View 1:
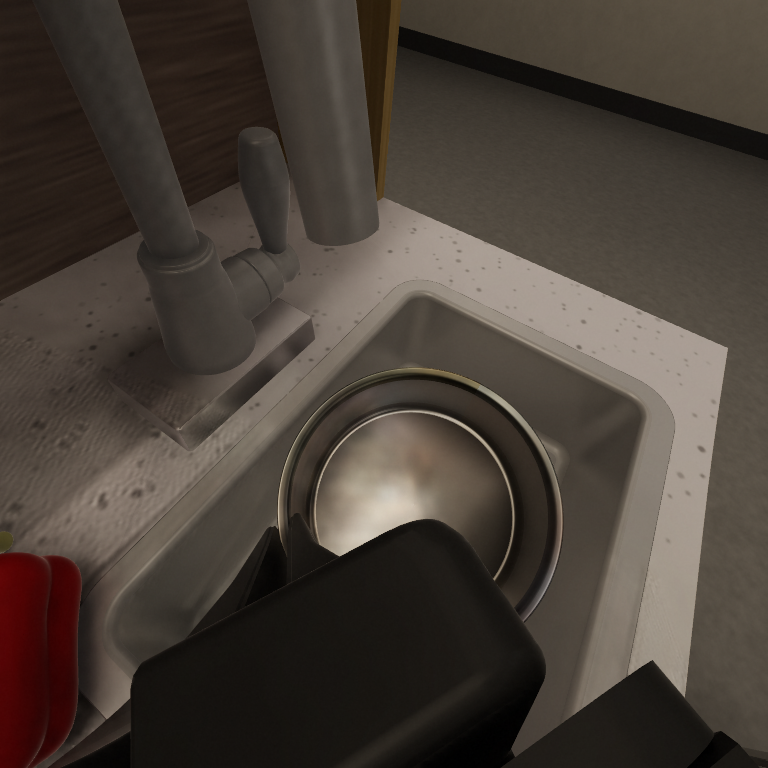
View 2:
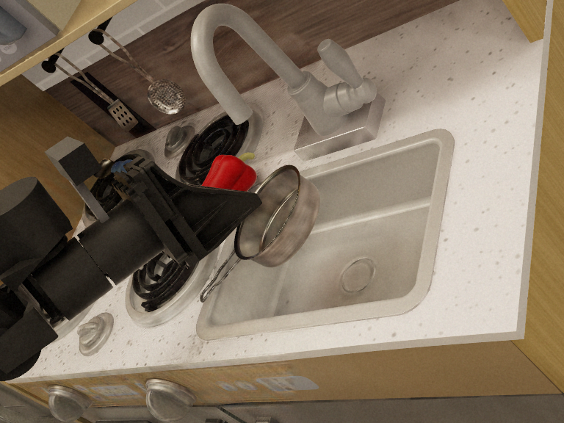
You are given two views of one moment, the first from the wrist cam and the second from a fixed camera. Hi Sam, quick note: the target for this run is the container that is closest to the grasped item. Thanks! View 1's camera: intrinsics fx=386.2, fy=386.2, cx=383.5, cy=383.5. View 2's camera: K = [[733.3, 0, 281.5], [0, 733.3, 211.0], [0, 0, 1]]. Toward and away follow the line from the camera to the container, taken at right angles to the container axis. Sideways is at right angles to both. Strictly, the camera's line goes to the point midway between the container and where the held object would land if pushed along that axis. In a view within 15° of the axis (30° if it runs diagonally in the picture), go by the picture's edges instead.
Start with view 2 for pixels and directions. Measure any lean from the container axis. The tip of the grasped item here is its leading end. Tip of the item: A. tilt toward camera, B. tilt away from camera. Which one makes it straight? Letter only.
B
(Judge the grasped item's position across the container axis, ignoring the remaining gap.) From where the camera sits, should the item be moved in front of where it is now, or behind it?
in front
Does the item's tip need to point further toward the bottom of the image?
Yes
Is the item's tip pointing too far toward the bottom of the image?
No
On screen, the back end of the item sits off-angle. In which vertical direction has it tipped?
Down
